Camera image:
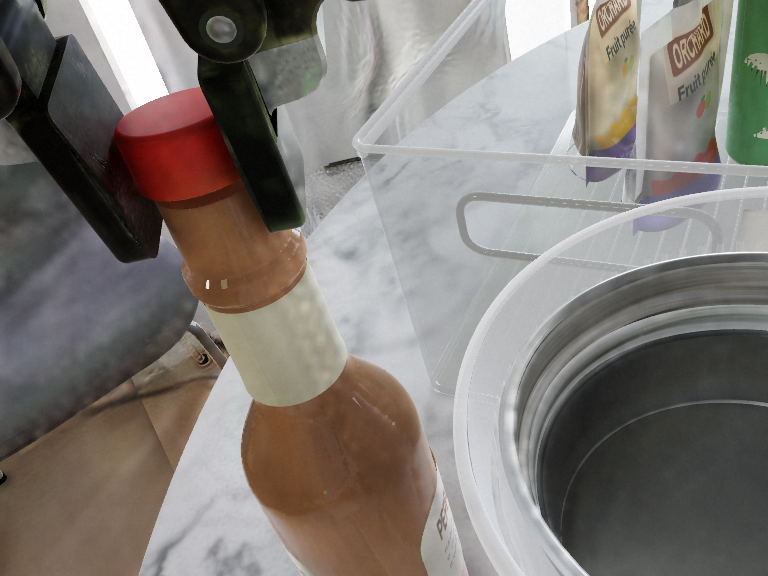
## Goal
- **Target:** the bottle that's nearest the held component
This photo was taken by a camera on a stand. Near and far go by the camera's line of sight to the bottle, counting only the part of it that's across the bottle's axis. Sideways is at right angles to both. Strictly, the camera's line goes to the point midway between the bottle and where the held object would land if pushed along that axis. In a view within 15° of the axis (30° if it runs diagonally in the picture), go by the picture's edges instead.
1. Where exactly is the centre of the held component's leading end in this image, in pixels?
(201, 169)
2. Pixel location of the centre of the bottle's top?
(207, 174)
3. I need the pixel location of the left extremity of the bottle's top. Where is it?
(151, 196)
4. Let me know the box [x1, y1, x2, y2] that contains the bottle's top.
[152, 144, 263, 208]
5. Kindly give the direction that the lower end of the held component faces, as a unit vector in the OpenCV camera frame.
[0.19, 0.81, 0.56]
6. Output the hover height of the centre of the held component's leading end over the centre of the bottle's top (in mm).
1.5 mm
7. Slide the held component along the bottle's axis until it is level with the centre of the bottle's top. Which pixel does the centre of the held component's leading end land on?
(204, 175)
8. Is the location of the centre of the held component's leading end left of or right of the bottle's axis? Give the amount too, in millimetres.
left, 0.6 mm
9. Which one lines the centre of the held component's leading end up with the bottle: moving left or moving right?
right
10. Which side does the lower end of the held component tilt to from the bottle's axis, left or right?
left
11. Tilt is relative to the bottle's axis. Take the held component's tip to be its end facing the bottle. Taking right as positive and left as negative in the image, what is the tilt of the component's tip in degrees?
-3°
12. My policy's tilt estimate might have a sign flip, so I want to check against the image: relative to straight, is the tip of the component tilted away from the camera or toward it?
The tip is tilted toward the camera.
